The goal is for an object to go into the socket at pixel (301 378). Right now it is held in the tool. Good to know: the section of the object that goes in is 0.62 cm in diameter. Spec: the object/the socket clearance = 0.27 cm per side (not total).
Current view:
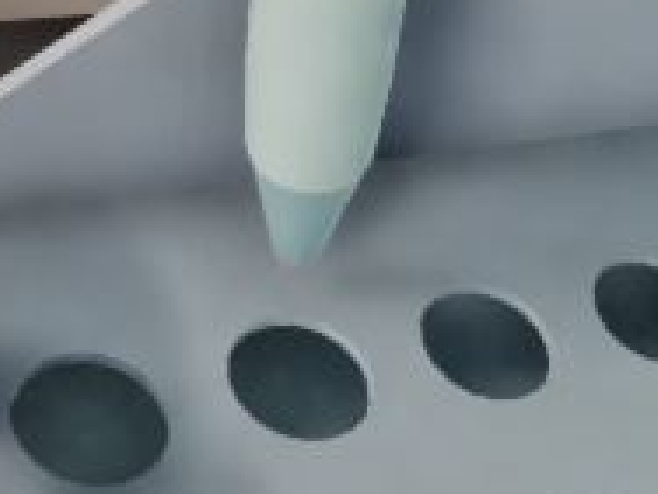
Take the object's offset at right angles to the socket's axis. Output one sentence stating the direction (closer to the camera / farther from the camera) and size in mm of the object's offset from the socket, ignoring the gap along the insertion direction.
The object is 7 mm farther from the camera.

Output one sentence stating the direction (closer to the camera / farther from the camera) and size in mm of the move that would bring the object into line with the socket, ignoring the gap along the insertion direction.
Move it 7 mm closer to the camera.

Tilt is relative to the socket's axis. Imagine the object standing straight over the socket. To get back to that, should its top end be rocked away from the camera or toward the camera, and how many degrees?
Away from the camera, 2 degrees.

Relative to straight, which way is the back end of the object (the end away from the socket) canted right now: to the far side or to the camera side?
Camera side

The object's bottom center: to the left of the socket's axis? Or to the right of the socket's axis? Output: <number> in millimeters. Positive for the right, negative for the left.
-4

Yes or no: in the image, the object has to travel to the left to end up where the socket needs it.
No

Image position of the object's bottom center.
(294, 266)

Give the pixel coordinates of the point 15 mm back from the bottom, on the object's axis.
(311, 132)

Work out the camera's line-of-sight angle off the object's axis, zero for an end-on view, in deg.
40°

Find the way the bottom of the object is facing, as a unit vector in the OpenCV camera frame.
[-0.18, 0.56, 0.81]

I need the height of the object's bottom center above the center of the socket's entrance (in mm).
3 mm

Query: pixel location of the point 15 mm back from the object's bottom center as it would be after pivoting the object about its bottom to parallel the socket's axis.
(343, 138)

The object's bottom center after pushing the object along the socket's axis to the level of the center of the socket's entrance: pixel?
(284, 293)
